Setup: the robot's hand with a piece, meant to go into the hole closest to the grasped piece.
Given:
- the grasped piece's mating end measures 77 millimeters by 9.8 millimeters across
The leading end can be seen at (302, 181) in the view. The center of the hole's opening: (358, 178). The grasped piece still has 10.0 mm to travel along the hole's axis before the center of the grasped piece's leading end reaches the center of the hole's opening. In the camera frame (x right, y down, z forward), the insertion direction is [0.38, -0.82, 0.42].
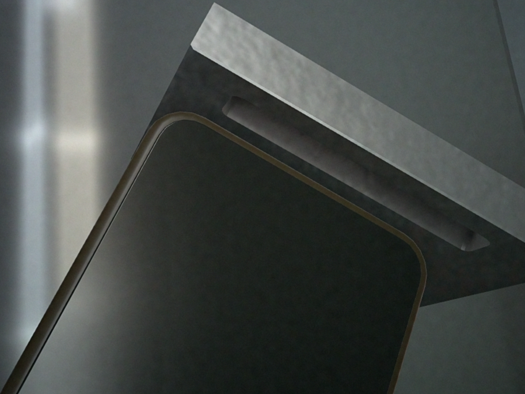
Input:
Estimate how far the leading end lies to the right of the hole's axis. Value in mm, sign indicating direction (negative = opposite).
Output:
-12.8
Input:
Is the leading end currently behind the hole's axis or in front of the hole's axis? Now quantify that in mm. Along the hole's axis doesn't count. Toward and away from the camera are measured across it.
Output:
6.6 mm in front
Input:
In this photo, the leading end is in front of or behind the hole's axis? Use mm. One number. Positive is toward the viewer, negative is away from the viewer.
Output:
6.6
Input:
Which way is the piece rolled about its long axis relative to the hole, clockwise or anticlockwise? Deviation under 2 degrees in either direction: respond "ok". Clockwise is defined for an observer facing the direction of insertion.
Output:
ok
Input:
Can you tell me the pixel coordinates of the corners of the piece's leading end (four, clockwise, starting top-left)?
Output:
(189, 104), (422, 241), (401, 248), (178, 119)
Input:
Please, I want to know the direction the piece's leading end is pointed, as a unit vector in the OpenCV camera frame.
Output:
[0.38, -0.82, 0.42]
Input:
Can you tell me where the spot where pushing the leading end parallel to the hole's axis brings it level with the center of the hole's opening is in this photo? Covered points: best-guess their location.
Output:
(315, 148)
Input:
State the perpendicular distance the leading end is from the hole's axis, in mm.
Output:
14.4
